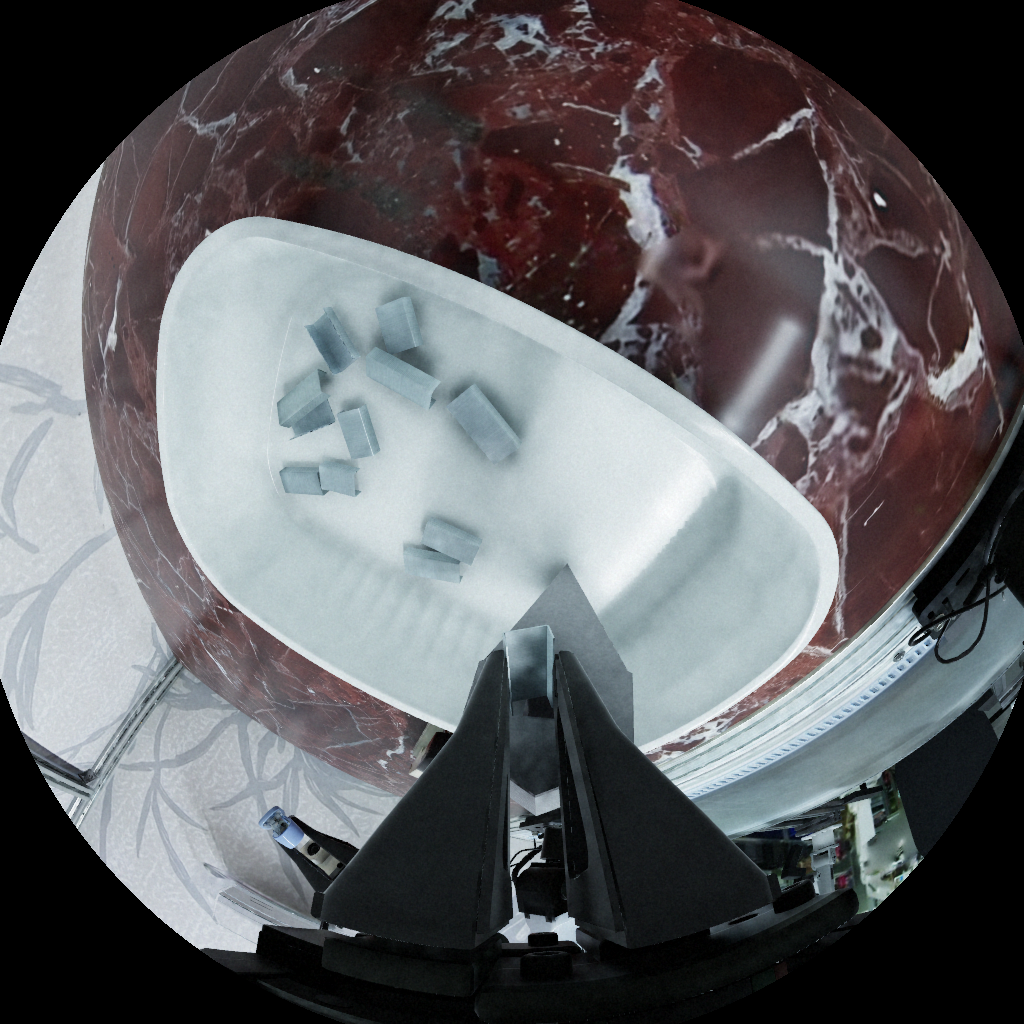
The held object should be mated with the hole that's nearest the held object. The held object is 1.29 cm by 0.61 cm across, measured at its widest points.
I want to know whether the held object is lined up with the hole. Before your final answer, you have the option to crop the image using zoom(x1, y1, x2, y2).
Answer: zoom(480, 600, 620, 740)
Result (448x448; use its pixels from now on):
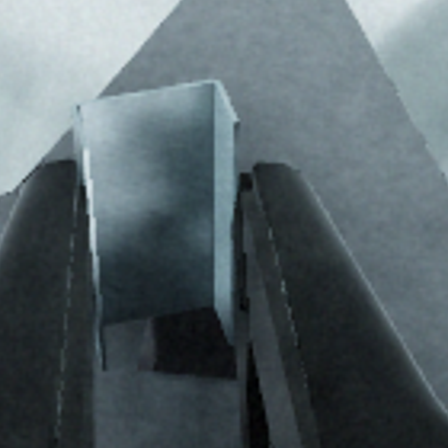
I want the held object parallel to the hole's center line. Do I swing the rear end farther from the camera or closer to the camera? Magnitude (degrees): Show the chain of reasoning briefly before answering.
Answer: If it were straight, the held object would be seen about 30° from end-on
It's seen about 39° from end-on
Its rear end leans 39 - 30 = 9° farther from the camera, so its leading end points closer to the camera
=> closer, 9 deg
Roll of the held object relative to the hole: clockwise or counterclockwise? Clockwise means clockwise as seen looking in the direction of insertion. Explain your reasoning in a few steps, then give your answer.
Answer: Across its leading end, its midline runs from (96, 347) to (225, 322)
Matched to the hole, that would run from (96, 328) to (227, 341)
So it's rolled about 22° counterclockwise
=> counterclockwise
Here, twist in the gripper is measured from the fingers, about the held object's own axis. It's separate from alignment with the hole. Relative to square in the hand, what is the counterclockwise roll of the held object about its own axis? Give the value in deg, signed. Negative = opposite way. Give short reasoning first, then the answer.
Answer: Across its leading end, its midline runs from (96, 347) to (225, 322)
Square in the fingers, that would run from (95, 338) to (227, 331)
So it's rolled about 11° counterclockwise
=> 11
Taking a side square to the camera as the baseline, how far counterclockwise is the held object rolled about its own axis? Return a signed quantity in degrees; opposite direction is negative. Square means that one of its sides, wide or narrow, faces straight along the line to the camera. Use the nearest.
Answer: 12
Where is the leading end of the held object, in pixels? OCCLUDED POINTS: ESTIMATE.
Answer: (161, 335)
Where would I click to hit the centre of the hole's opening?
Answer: (222, 340)
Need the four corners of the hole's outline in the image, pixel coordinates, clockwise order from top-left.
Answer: (151, 296), (305, 310), (298, 385), (137, 370)
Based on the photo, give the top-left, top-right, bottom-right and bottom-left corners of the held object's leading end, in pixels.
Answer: (90, 325), (217, 300), (234, 344), (102, 370)
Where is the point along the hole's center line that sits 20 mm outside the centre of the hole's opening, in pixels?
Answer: (225, 230)
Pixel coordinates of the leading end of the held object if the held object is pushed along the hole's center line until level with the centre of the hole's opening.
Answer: (162, 345)
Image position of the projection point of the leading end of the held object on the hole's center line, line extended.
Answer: (223, 330)
